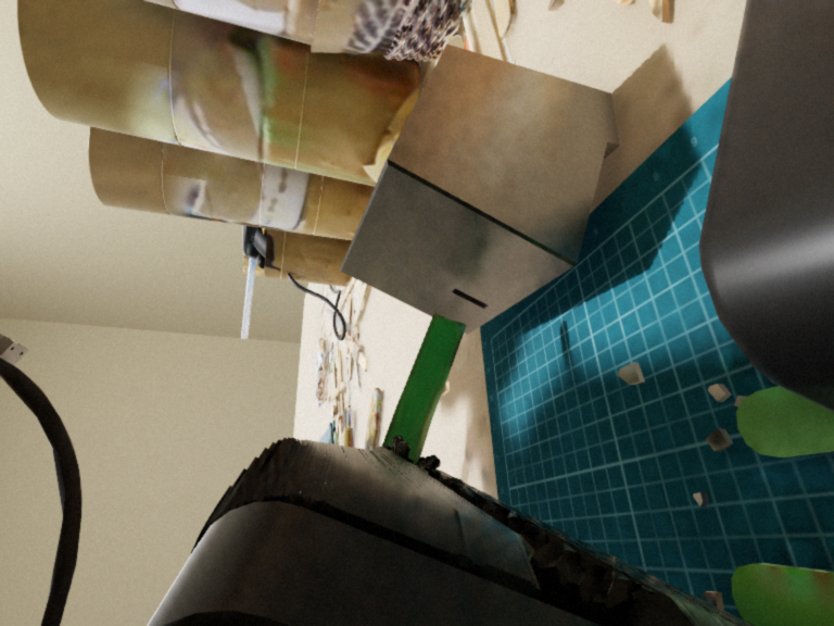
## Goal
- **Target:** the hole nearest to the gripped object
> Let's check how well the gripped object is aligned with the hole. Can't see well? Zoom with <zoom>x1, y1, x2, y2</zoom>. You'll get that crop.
<zoom>360, 250, 550, 440</zoom>
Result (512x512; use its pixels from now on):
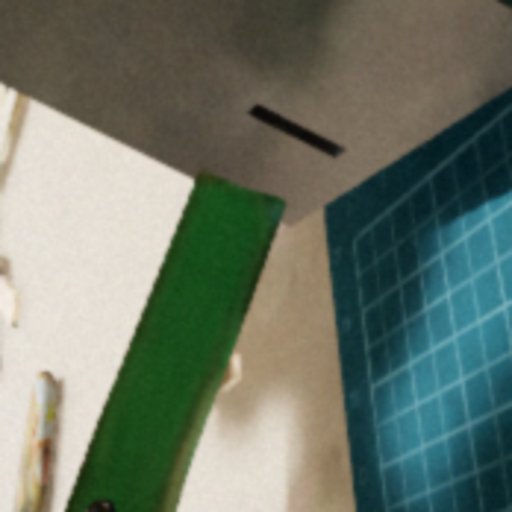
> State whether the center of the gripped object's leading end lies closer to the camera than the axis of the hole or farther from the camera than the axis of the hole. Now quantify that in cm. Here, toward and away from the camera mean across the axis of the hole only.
farther, 0.2 cm
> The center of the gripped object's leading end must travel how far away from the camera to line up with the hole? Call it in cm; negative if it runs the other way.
-0.2
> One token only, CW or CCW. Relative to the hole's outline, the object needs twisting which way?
CW
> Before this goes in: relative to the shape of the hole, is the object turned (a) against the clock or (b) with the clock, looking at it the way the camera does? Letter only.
a
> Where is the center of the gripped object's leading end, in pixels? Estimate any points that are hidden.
(242, 186)
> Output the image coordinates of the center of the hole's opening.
(296, 131)
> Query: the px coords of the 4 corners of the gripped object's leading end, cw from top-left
(200, 165), (288, 199), (284, 206), (197, 172)
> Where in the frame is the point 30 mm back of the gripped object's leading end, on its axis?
(138, 466)
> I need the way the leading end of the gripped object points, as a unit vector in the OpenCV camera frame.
[0.35, -0.85, 0.40]
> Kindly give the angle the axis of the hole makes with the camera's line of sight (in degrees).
62 degrees
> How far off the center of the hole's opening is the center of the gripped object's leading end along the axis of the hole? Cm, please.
0.7 cm
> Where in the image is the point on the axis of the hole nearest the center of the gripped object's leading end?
(276, 188)
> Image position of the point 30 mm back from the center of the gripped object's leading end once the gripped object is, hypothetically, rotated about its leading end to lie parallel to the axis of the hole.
(138, 465)
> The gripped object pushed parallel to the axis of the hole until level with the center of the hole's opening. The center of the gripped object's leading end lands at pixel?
(263, 129)
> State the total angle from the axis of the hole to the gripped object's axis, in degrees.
1 degree
